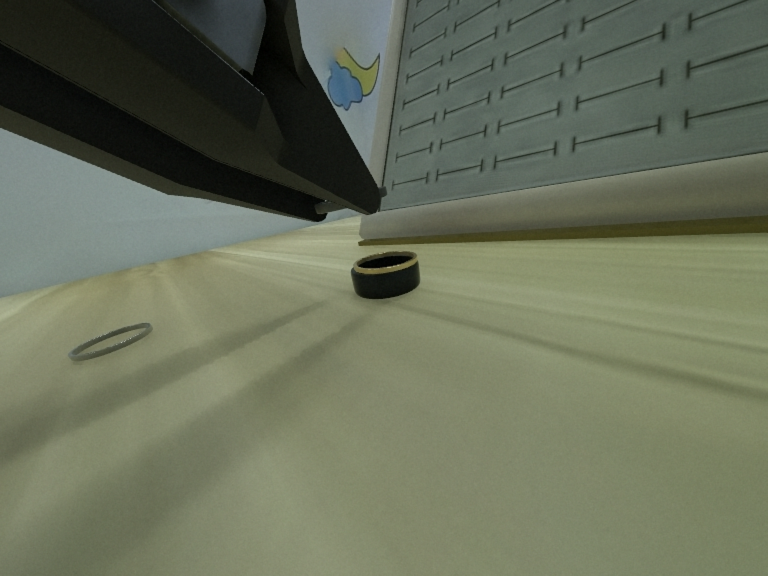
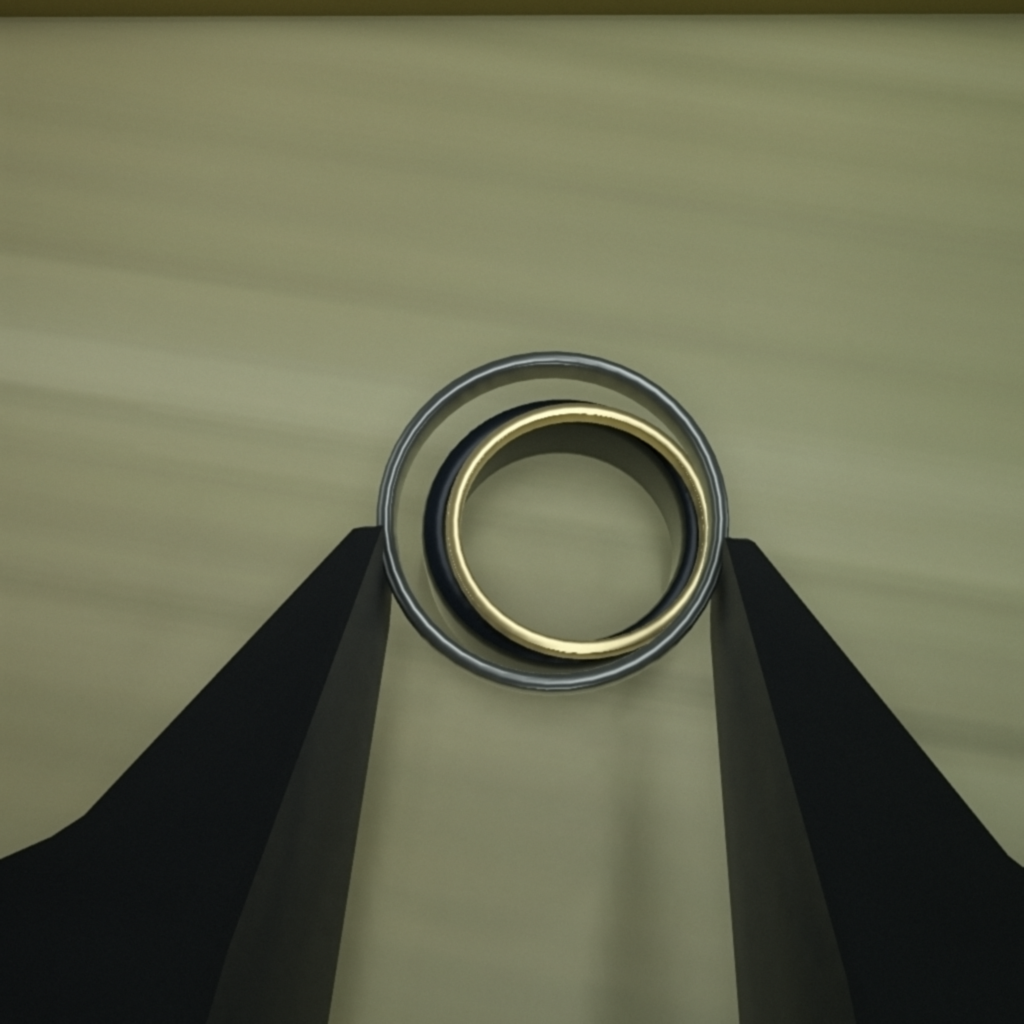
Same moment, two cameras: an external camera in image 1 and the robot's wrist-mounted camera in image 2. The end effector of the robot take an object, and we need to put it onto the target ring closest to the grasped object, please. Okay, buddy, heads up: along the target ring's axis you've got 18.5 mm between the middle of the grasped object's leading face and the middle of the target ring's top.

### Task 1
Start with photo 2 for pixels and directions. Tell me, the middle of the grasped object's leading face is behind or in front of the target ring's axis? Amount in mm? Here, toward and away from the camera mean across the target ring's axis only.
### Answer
In front, 7.5 mm

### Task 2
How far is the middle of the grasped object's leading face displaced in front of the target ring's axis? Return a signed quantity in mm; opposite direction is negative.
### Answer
+7.5

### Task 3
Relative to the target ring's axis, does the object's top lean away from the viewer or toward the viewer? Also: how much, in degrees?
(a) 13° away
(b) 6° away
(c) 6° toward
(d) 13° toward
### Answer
c

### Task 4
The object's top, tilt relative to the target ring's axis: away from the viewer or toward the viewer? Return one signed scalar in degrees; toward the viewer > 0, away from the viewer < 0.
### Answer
+6

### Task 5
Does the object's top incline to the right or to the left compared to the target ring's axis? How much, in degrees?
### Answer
Left, 1°
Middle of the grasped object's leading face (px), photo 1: (352, 204)
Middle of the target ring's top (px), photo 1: (384, 258)
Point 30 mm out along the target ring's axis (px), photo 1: (367, 157)
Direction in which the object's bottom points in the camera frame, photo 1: [0.24, 0.88, 0.41]
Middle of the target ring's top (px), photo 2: (581, 521)
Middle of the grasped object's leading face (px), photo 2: (551, 523)
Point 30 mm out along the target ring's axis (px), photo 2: (610, 324)
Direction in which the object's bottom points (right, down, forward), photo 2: [0.03, 0.27, 0.96]
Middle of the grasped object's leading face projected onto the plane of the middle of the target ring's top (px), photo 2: (544, 609)
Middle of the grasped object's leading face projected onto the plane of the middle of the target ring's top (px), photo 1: (364, 265)
